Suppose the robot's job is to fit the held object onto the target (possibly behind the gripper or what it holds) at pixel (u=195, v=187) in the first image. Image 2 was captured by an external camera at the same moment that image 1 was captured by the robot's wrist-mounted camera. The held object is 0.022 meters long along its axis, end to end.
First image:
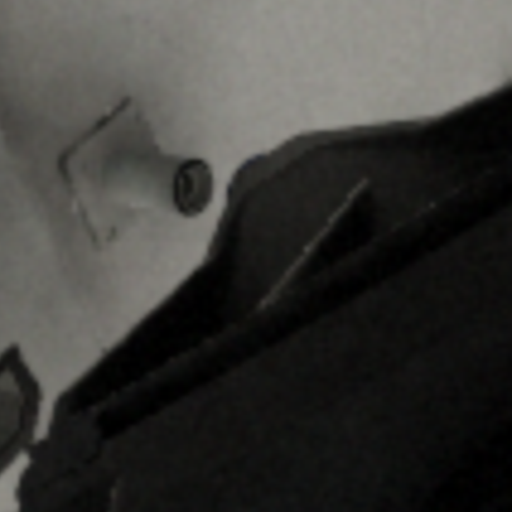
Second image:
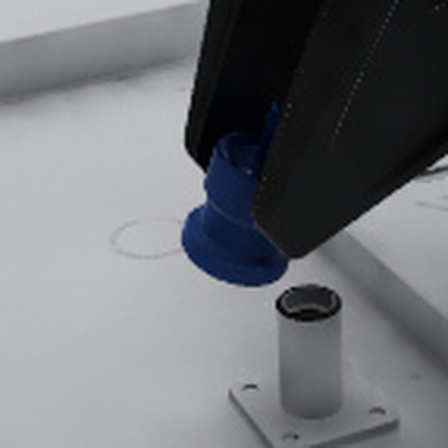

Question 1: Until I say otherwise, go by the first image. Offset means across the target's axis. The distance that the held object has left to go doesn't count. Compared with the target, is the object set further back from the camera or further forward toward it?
Further back

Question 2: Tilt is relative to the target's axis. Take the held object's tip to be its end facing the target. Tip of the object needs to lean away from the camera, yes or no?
No

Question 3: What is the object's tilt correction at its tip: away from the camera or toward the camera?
The tip needs 20.7° toward the camera.

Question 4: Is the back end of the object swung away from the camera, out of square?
No
